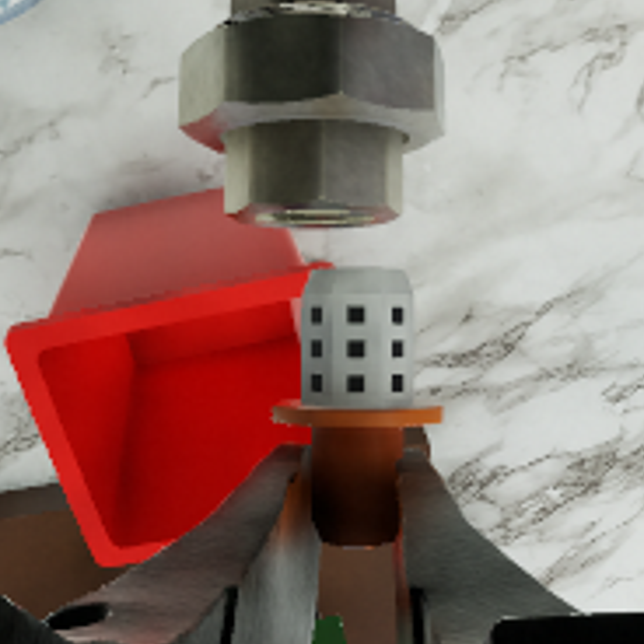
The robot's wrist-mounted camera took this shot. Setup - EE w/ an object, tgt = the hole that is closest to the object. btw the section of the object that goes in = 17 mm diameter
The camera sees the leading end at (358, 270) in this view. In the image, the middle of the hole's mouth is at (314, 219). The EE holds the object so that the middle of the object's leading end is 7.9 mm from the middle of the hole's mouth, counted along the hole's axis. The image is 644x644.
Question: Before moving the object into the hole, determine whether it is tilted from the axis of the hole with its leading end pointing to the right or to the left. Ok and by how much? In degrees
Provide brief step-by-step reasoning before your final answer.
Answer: Leading end at (358, 270)
30 mm back along its center line: (358, 464)
If it were straight, that would be at (359, 465)
The difference has a component of 1.5 px to the left
At about 6.48 px/mm, that's 1.5 / 6.48 = 0.2 mm
Its back end leans asin(0.2 / 30) = 0° that way
Answer: 0°
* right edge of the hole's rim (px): (376, 219)
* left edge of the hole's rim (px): (253, 220)
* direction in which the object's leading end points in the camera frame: [0.00, -1.00, 0.03]
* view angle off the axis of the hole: 83°
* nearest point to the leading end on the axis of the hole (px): (314, 270)
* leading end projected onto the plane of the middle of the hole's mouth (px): (358, 219)
